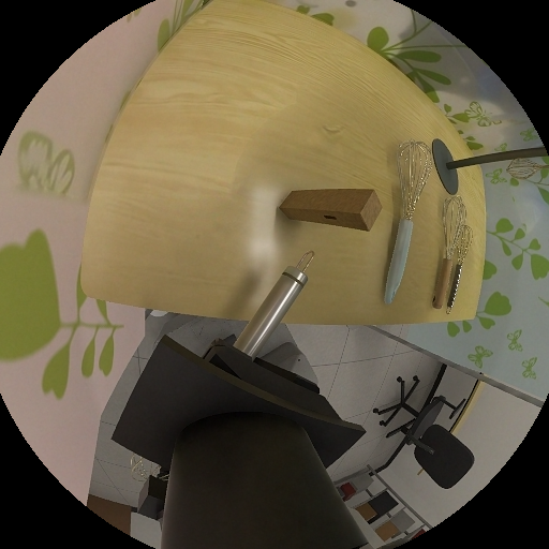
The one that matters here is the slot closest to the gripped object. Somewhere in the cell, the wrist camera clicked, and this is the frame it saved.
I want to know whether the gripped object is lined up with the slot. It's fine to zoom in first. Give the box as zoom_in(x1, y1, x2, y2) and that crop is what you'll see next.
zoom_in(260, 180, 370, 290)
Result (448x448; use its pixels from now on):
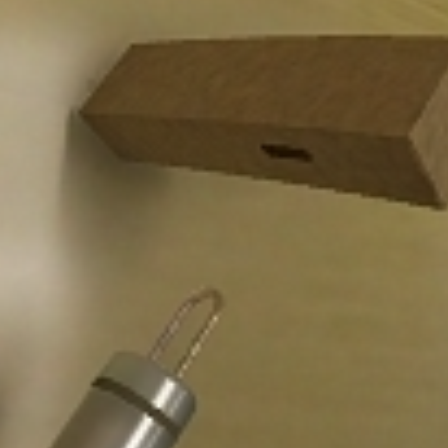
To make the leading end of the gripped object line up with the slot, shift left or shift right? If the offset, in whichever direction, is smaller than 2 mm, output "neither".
Left
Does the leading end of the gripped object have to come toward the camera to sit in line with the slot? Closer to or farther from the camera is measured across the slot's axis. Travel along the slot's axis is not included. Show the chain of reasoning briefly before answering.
Leading end at [214, 288], slot at [285, 152]
Gap along the axis ≈ 29.7 mm
Pushed straight in, it lands at [291, 174]
Its miss has a component of 14.2 px away from the camera
Scale that way ≈ 2.19 px/mm
Offset = 14.2 / 2.19 = 6.5 mm
Answer: Yes
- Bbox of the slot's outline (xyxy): [259, 144, 313, 161]
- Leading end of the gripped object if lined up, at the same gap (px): [205, 270]
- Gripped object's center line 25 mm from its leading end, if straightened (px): [142, 394]
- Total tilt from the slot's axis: 4 deg
